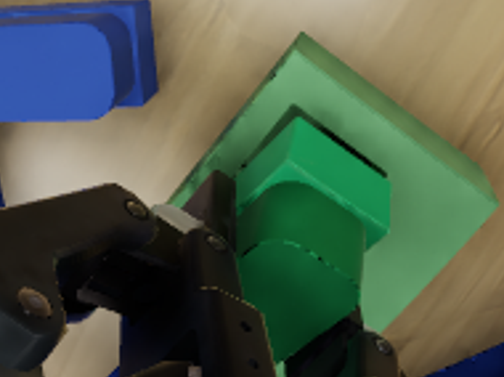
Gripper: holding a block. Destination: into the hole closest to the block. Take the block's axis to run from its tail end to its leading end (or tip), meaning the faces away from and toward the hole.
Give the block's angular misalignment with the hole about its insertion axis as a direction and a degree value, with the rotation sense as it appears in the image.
clockwise 2 deg
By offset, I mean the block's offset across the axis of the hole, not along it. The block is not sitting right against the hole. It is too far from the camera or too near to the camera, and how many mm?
Too near to the camera, by 6 mm.
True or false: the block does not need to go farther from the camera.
False
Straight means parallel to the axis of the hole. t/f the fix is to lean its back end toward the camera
true
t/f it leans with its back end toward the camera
false
